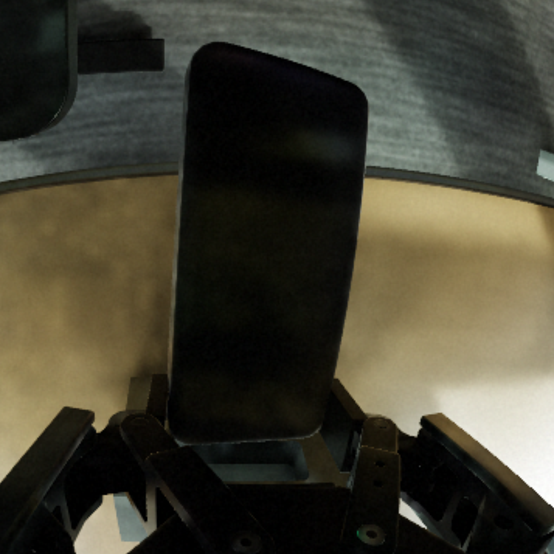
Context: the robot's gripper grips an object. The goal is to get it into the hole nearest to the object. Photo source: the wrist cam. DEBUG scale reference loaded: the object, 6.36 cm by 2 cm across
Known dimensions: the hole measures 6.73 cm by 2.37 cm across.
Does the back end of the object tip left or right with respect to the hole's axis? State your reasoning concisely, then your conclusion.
Leading end at [242, 430]
50 mm back along its center line: [256, 317]
If it were straight, that would be at [261, 329]
The difference has a component of 6.7 px left
At about 2.85 px/mm, that's 6.7 / 2.85 = 2.4 mm
Its back end leans asin(2.4 / 50) = 3° that way, so its leading end points right
Answer: left
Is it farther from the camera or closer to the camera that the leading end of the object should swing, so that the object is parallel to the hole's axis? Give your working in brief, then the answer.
If it were straight, the object would be seen about 44° from end-on
It's seen about 54° from end-on
Its back end leans 54 - 44 = 10° farther from the camera, so its leading end points closer to the camera
Answer: farther
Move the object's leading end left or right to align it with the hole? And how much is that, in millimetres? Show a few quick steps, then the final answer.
Leading end at [242, 430], hole at [234, 460]
Gap along the axis ≈ 20.6 mm
Pushed straight in, it lands at [236, 461]
Its miss has a component of 2.1 px right
Scale that way ≈ 2.21 px/mm
Offset = 2.1 / 2.21 = 1.0 mm
Answer: left, 1.0 mm
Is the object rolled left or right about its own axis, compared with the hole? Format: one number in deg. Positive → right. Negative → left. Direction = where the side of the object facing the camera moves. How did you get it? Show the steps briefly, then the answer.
Across its leading end, its midline runs from [177, 432] to [303, 427]
Matched to the hole, that would run from [177, 429] to [305, 430]
So it's rolled about 5° right
Answer: +5
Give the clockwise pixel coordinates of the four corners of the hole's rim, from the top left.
[160, 439], [300, 440], [310, 480], [158, 480]
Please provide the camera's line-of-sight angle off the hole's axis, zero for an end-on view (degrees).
39 deg
